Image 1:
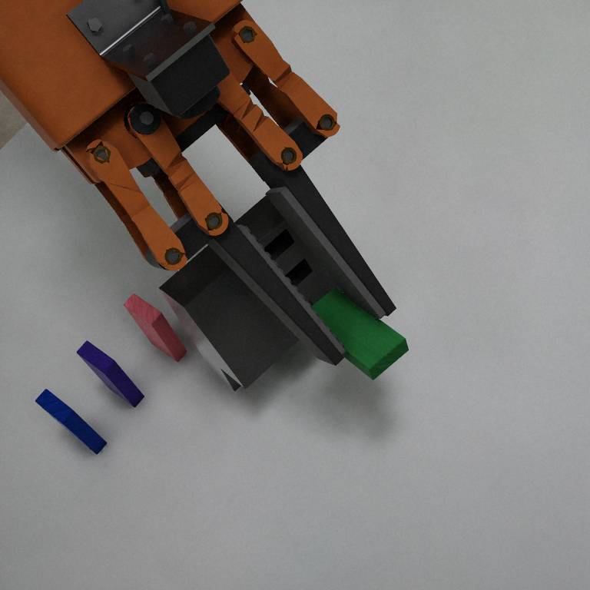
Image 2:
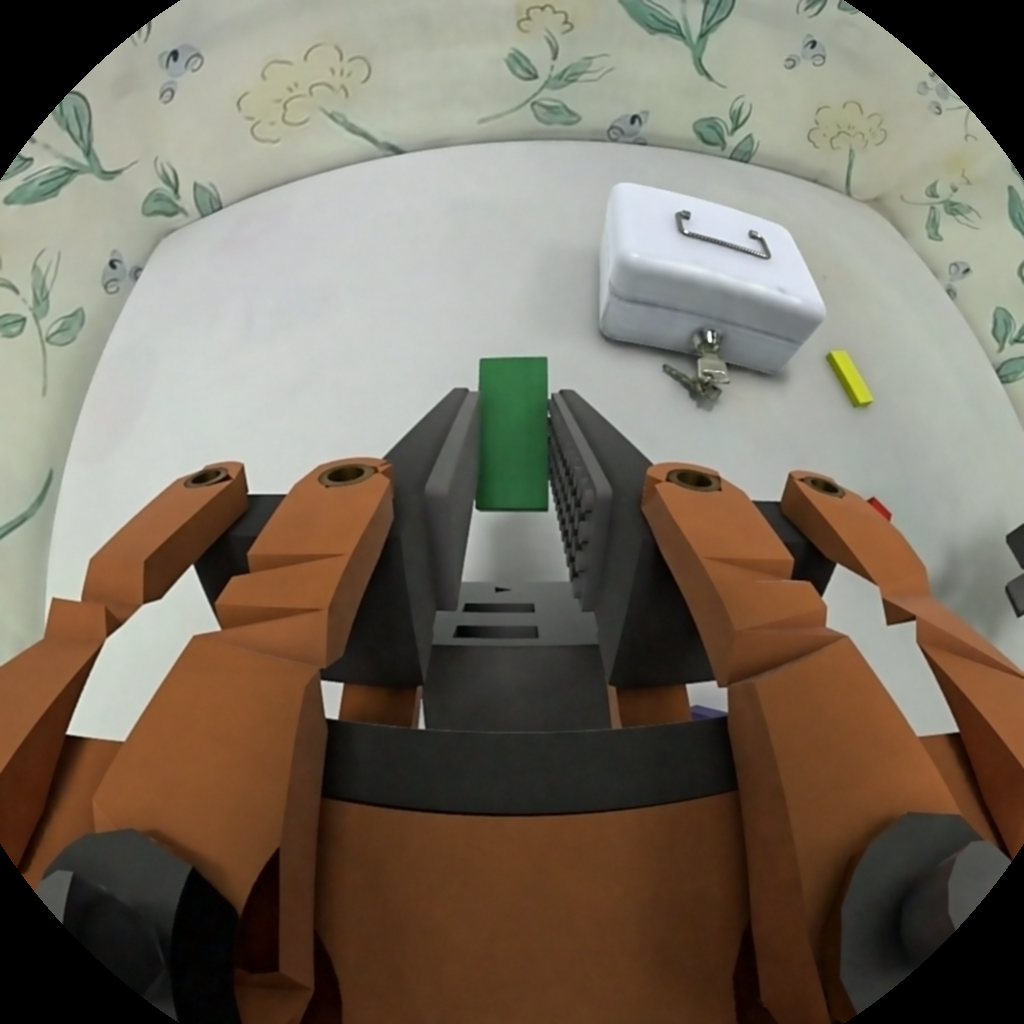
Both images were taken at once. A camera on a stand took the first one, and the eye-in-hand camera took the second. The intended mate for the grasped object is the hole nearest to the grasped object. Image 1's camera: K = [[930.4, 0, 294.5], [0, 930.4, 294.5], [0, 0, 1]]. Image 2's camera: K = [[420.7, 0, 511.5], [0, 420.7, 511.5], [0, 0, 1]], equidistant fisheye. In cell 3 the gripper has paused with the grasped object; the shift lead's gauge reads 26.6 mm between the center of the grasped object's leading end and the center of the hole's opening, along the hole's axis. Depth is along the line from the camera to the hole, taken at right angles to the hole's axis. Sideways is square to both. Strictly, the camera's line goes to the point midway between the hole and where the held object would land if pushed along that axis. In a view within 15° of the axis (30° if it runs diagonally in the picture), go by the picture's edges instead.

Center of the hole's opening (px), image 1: (292, 279)
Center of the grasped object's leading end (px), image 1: (320, 306)
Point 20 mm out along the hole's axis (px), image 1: (318, 294)
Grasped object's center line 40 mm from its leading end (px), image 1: (385, 356)
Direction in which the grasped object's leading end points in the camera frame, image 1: [-0.60, -0.47, 0.65]
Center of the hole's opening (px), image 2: (498, 607)
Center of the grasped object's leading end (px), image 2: (512, 510)
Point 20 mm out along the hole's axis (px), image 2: (498, 535)
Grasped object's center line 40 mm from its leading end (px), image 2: (514, 369)
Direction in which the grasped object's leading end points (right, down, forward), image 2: [-0.01, 1.00, -0.10]
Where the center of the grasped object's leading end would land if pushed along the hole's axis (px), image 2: (512, 607)
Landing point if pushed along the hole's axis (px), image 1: (285, 285)

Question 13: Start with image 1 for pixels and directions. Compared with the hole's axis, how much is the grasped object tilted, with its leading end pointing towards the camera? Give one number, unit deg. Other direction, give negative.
10

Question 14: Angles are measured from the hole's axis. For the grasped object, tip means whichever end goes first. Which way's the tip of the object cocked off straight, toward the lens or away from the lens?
Toward

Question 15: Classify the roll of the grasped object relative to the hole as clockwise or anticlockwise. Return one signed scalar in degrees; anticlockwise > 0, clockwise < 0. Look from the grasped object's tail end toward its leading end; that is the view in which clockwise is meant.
-5

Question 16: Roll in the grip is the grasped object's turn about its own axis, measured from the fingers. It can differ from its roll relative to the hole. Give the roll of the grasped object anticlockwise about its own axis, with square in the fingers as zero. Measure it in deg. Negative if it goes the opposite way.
-6

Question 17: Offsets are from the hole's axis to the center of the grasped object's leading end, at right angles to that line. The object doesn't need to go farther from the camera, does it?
Yes, it does.

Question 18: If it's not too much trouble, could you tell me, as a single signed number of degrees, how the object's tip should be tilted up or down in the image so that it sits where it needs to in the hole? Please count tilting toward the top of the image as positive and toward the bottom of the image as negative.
-5°

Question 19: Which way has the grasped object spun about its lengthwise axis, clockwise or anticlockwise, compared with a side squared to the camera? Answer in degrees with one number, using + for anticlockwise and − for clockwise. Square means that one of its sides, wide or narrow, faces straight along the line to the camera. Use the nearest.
-21
